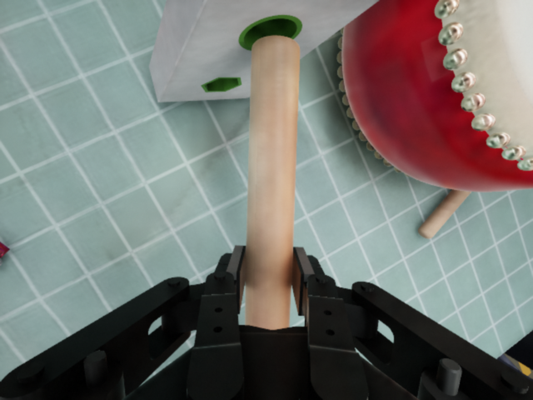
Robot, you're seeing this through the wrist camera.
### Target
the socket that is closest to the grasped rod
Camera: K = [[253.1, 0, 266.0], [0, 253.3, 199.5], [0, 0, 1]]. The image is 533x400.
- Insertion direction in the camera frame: [-0.20, -0.97, -0.13]
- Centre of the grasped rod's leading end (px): (275, 44)
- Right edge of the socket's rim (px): (297, 27)
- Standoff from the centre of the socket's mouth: 4.1 mm
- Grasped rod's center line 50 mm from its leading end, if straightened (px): (294, 142)
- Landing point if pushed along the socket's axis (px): (274, 35)
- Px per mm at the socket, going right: 2.0
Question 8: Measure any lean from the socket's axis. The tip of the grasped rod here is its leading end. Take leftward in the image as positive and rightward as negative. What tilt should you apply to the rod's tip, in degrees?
13°
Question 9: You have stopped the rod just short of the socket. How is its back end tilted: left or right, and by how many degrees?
Left, 13°
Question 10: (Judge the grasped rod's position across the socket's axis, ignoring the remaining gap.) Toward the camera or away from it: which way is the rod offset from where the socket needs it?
Away
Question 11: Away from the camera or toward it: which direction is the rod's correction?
Toward the camera.
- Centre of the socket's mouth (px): (270, 35)
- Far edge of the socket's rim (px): (272, 46)
